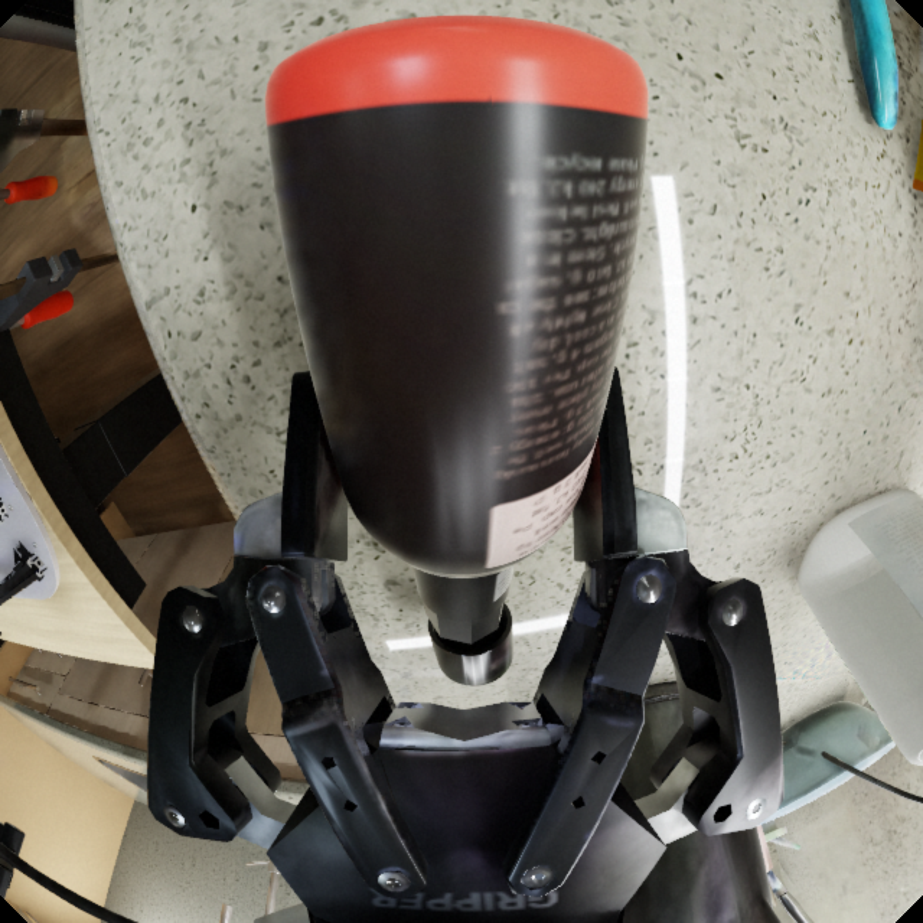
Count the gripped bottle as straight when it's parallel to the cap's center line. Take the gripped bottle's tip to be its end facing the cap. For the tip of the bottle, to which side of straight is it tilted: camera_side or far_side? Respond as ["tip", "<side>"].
["tip", "far_side"]
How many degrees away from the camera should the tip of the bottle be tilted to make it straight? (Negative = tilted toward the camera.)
-17°
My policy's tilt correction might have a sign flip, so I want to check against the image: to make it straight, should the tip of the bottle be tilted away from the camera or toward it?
The tip should be tilted toward the camera.
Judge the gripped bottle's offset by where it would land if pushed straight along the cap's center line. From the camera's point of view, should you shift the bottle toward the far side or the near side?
The far side
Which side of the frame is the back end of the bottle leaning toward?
Right
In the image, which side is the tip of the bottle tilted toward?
Left
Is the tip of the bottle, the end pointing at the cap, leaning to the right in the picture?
No
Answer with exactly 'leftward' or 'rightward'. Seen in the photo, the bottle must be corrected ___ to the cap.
rightward
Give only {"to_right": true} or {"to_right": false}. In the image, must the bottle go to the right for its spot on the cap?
{"to_right": true}
